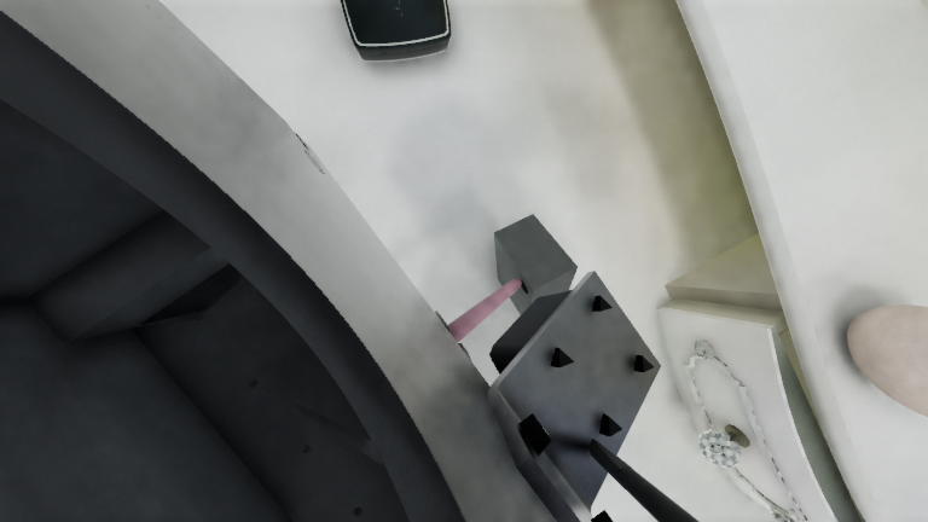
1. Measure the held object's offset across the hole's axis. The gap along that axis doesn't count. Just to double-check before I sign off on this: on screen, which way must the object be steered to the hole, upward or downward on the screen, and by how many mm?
Downward, 4 mm

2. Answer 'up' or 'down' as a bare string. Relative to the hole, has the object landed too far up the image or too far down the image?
up

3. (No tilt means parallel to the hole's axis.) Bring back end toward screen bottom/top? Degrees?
Toward screen top, 11°

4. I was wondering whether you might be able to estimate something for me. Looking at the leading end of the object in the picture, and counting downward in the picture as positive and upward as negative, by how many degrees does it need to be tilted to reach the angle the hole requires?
+11°
